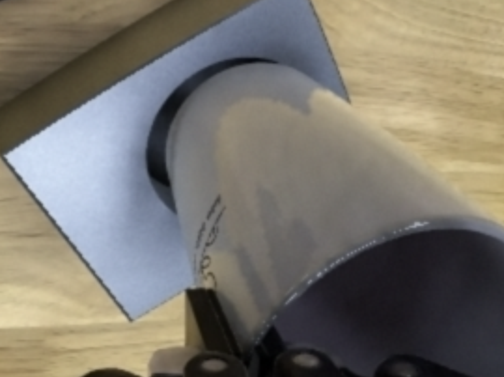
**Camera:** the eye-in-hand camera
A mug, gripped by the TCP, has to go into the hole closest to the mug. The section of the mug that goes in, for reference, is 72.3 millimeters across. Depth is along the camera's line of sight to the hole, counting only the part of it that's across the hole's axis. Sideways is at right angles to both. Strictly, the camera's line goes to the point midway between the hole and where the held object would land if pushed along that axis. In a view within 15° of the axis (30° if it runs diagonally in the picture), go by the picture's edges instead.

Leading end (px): (253, 147)
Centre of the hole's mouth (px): (237, 146)
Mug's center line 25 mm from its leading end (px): (273, 176)
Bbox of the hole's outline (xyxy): [146, 57, 320, 225]
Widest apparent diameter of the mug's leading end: 176 px
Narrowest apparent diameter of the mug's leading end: 155 px
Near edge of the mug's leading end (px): (199, 84)
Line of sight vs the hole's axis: 34 degrees
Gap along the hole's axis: 6.9 mm
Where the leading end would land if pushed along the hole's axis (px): (246, 139)
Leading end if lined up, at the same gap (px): (244, 154)
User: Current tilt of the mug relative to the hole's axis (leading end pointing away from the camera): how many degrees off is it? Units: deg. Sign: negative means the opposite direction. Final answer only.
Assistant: 6
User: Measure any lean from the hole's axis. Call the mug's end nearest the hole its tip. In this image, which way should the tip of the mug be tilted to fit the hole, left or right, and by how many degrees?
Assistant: Left, 3 degrees
